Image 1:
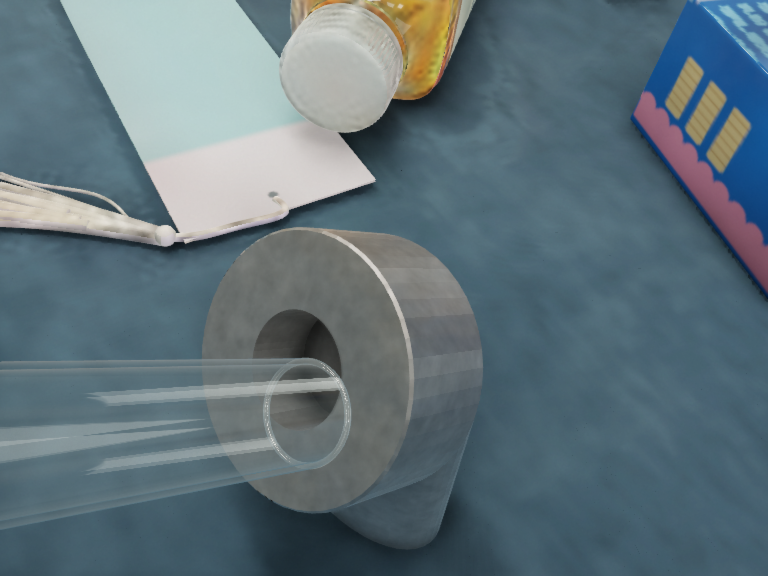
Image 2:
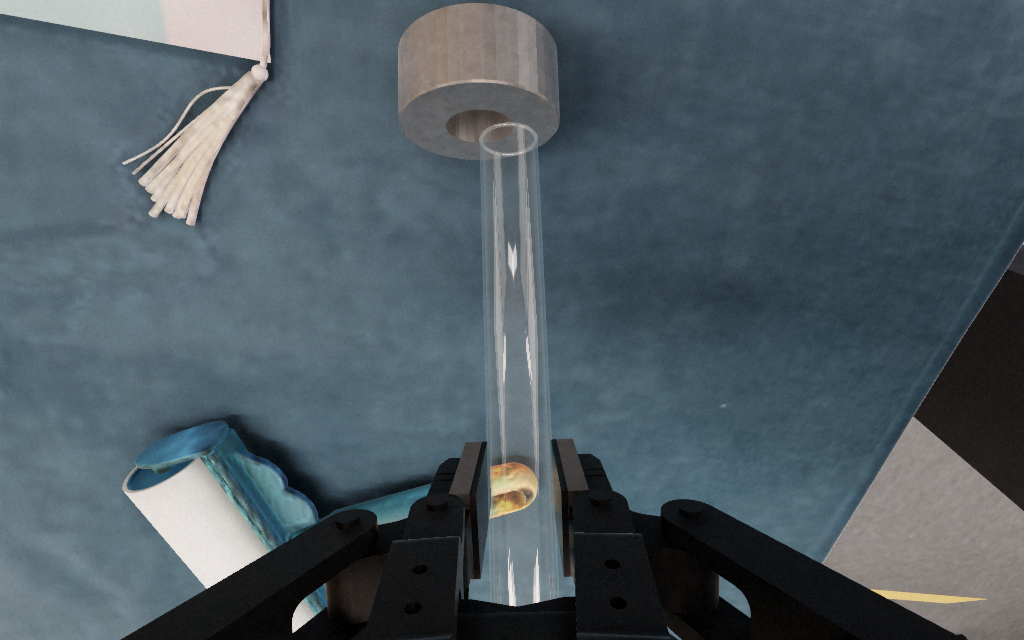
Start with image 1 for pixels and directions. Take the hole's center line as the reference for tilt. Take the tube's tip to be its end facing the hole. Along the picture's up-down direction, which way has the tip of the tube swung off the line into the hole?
Downward
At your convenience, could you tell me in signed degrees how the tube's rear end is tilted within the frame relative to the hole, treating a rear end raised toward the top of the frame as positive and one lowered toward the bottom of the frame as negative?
+3°
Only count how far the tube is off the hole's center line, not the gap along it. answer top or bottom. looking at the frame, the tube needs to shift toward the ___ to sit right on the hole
top
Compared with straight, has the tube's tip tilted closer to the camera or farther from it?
Farther from the camera.
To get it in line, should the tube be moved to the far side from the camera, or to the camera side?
To the far side from the camera, 5 mm.
